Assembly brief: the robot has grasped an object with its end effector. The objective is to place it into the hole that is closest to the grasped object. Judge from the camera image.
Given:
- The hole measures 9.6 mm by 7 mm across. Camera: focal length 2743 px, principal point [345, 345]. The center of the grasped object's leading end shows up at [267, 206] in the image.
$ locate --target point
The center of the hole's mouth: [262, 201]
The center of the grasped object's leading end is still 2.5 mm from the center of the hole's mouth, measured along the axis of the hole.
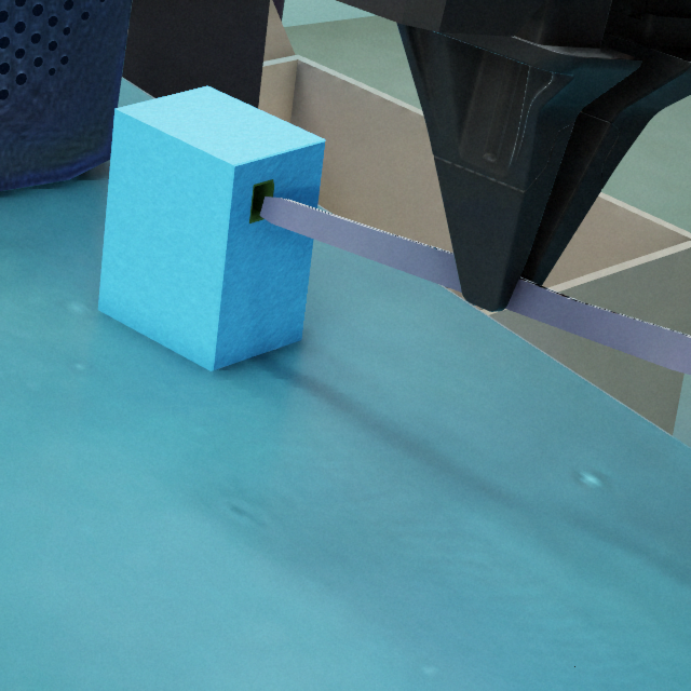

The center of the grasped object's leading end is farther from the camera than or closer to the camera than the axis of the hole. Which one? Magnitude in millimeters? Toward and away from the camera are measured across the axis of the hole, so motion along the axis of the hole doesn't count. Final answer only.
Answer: Closer, 0.2 mm
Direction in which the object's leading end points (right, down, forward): [-0.74, -0.29, 0.60]
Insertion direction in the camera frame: [-0.72, -0.37, 0.58]
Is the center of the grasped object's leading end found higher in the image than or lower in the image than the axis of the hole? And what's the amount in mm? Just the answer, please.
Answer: Lower, 0.8 mm
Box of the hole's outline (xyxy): [250, 181, 273, 221]
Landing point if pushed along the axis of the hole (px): [260, 203]
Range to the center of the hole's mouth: 70.7 cm
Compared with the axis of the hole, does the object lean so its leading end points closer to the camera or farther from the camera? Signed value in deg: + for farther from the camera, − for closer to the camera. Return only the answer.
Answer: +1
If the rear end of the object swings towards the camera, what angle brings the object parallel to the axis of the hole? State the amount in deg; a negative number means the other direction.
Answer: -1
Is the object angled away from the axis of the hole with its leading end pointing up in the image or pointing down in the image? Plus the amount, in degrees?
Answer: Down, 5°
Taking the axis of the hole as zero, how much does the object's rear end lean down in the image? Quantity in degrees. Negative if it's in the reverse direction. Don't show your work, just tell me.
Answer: -5
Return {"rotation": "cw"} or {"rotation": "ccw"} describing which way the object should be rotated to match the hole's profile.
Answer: {"rotation": "ccw"}
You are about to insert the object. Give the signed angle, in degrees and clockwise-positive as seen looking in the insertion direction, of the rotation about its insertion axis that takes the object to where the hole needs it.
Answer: -19°
